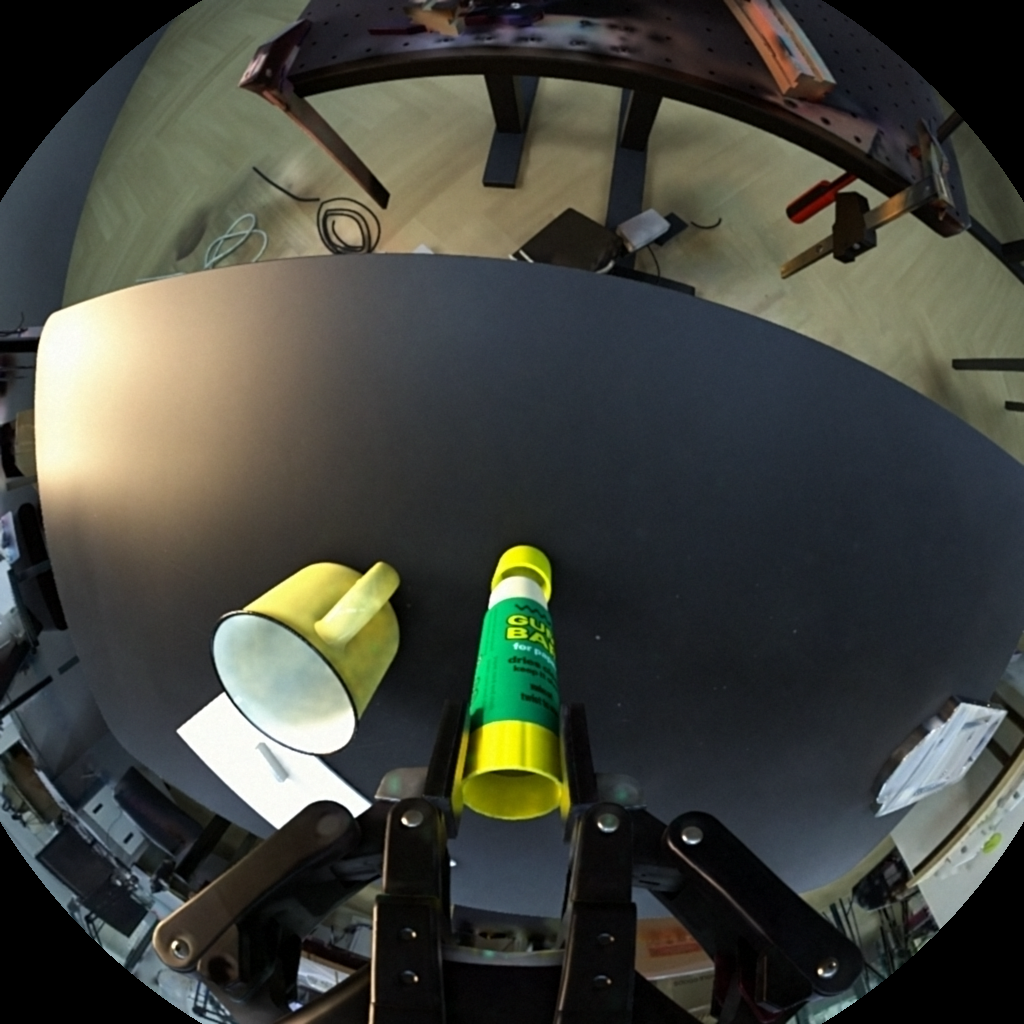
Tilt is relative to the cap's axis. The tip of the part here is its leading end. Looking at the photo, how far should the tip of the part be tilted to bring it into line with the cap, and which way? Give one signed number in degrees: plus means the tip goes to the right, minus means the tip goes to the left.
4.4°

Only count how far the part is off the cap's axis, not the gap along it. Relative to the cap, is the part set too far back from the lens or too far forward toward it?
Too far forward toward the lens, 2 mm.

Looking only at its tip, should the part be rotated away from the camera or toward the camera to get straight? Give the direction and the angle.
Away from the camera, 3.7°
